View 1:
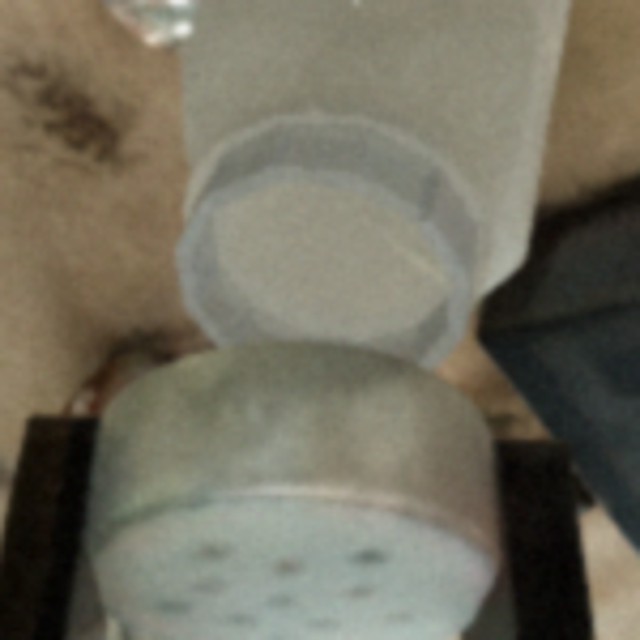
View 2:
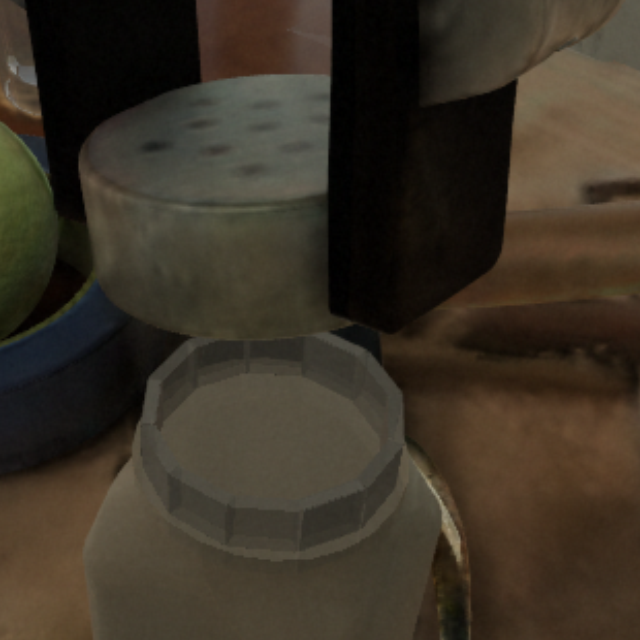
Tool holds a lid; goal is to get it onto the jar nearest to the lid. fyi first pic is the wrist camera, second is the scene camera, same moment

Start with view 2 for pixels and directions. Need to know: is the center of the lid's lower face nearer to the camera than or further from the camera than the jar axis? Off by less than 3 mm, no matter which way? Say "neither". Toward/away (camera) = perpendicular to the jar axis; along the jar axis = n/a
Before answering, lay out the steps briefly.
View 2: leading end at [266, 258], jar at [272, 409]
View 1: leading end at [288, 456], jar at [317, 294]
Let g be the gap along the axis, d the offset away from view 2's camera, and s the offset to the right in view 2
s ≈ -2.1 mm
In view 2 it looks 17.9 mm out along the axis: 0.69 g + 0.72 d + 0.01 s = 17.9
In view 1 it looks 2.2 mm across the axis (right is positive): 0.73 d - 0.69 s = 2.2
Solving: g = 24.9 mm, d = 1.0 mm
Answer: neither

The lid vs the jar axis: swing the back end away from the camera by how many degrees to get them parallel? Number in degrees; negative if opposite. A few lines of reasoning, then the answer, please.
If it were straight, the lid would be seen about 50° from end-on
It's seen about 63° from end-on
Its back end leans 63 - 50 = 13° further from the camera, so its leading end points nearer to the camera
Answer: -13

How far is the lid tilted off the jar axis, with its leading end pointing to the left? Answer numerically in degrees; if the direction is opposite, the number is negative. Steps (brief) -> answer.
Leading end at [266, 258]
10 mm back along its center line: [261, 180]
If it were straight, that would be at [270, 189]
The difference has a component of 9.9 px to the left
At about 8.82 px/mm, that's 9.9 / 8.82 = 1.1 mm
Its back end leans asin(1.1 / 10) = 6° that way, so its leading end points to the right
Answer: -6
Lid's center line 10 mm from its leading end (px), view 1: [286, 542]
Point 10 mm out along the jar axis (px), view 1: [298, 354]
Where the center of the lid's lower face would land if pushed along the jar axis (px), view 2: [257, 402]
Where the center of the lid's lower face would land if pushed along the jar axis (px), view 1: [337, 296]

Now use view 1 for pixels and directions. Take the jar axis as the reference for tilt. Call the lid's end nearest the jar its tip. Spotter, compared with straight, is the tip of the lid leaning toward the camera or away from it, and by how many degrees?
Toward the camera, 4°

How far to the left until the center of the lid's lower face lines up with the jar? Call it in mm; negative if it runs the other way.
+2.2
